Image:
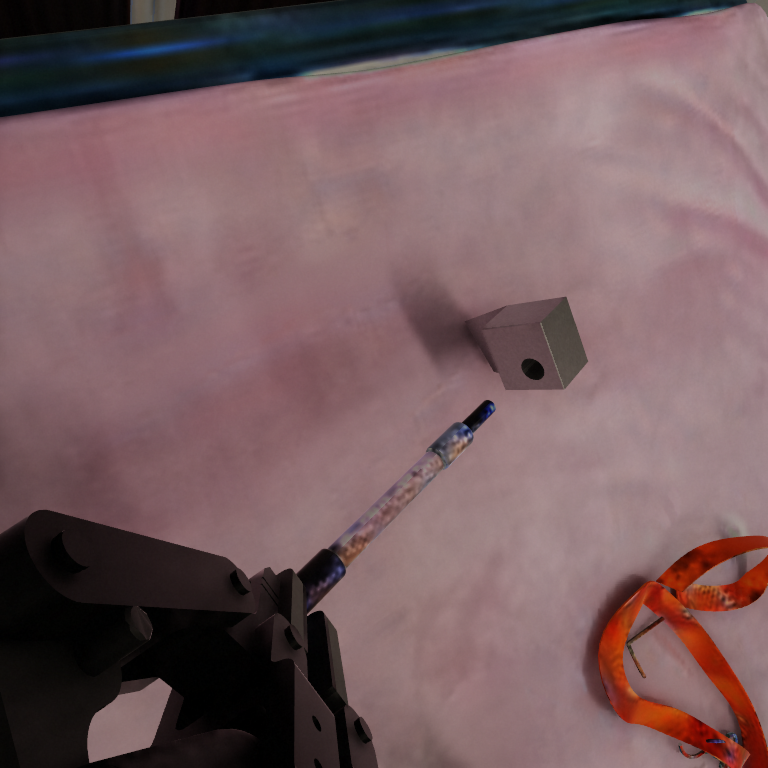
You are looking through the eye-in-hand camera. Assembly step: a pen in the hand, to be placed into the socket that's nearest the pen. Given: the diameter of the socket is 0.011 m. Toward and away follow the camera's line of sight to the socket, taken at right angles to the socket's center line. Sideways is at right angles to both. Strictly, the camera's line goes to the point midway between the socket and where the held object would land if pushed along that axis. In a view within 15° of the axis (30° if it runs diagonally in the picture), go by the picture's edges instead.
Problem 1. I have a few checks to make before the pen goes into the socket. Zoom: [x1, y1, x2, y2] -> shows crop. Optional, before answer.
[410, 310, 550, 450]
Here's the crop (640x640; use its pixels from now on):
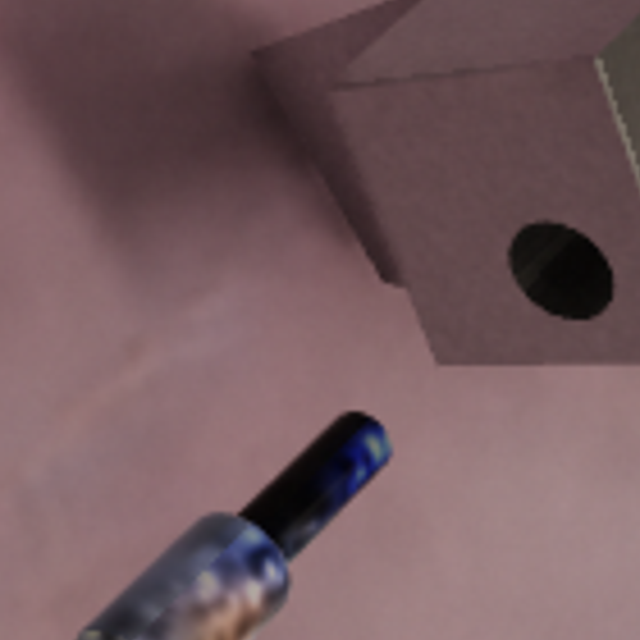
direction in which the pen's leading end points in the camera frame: [0.64, -0.51, 0.57]
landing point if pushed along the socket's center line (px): [556, 235]
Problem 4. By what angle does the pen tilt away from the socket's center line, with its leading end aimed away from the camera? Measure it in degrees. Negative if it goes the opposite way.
1
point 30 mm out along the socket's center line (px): [398, 445]
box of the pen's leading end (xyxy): [338, 405, 397, 463]
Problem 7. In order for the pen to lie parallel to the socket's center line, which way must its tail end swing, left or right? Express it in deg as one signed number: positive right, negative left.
1
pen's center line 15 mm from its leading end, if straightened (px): [274, 533]
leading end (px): [367, 434]
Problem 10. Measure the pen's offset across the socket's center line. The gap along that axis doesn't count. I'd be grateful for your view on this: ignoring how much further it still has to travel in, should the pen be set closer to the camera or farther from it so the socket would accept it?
farther
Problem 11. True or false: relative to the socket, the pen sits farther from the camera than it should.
False
